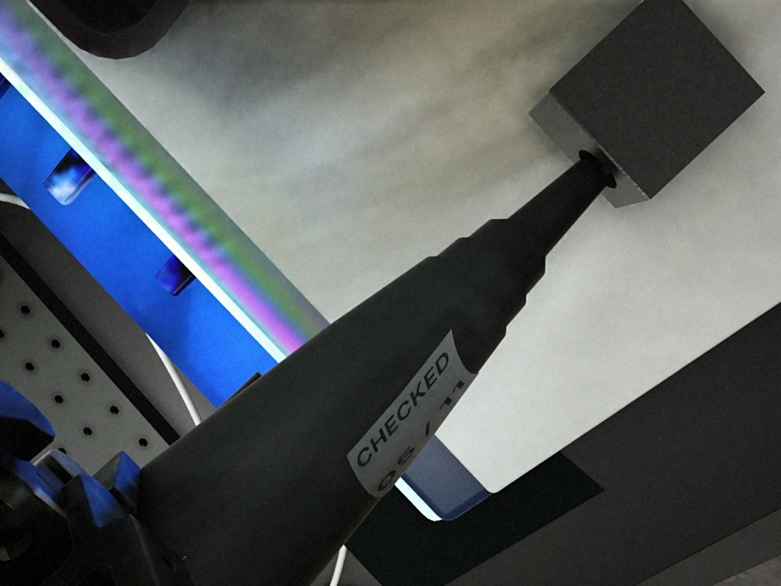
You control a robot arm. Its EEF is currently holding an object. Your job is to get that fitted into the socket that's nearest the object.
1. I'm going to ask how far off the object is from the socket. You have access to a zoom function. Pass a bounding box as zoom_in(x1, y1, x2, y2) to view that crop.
zoom_in(500, 120, 660, 280)
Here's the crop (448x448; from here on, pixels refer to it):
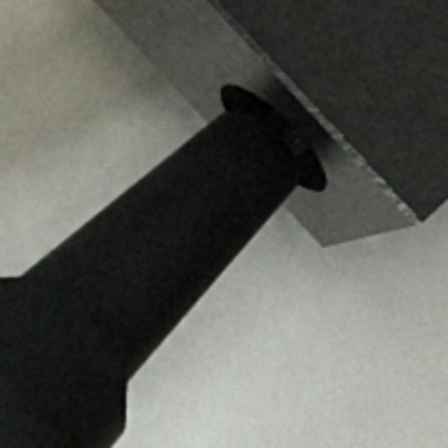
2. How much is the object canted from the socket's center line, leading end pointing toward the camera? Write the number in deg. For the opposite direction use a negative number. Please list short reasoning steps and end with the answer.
If it were straight, the object would be seen about 74° from end-on
It's seen about 62° from end-on
Its back end leans 74 - 62 = 12° toward the camera, so its leading end points away from the camera
Answer: -12
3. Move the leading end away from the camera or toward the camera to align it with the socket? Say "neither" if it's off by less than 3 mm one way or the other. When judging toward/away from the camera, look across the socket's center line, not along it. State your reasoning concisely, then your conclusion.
Leading end at x=257, y=151, socket at x=272, y=138
Gap along the axis ≈ 1.4 mm
Pushed straight in, it lands at x=267, y=141
Its miss has a component of 6.1 px away from the camera
Scale that way ≈ 3.22 px/mm
Offset = 6.1 / 3.22 = 1.9 mm
Answer: neither
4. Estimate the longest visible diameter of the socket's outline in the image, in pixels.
145
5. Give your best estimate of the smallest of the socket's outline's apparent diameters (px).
44
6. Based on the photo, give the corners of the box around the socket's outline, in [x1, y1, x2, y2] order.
[220, 84, 327, 191]
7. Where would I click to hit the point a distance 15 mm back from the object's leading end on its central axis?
x=149, y=254
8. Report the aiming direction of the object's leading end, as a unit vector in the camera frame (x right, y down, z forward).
[0.72, -0.67, 0.19]
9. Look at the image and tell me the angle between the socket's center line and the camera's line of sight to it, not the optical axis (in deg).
73
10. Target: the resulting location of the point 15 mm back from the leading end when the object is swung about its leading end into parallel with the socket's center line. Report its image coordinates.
x=140, y=260
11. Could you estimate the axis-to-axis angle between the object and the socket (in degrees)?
12
